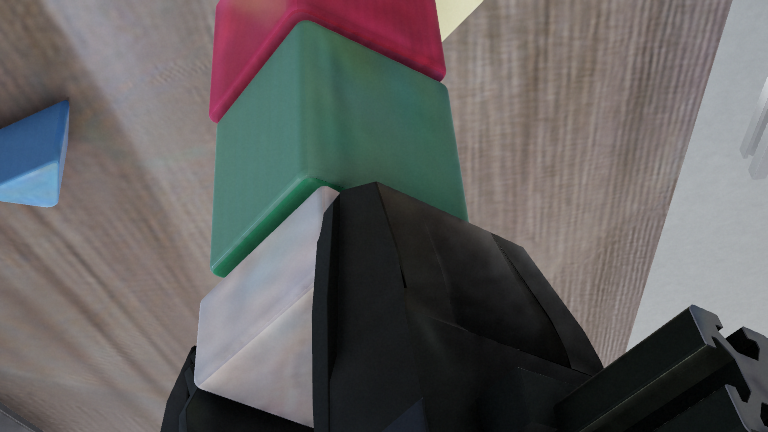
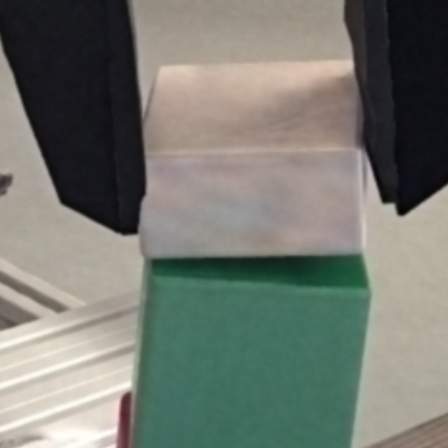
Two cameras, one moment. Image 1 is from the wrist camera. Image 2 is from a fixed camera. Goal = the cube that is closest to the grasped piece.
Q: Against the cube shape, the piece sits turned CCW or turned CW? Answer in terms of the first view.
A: CW

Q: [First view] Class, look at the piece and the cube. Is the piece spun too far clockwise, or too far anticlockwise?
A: clockwise

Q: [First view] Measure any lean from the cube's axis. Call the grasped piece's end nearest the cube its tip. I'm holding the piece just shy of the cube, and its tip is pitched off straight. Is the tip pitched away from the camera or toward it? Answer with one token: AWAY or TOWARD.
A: AWAY

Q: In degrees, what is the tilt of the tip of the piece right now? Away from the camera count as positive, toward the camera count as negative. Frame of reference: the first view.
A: +11°

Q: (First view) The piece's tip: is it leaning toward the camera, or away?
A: away
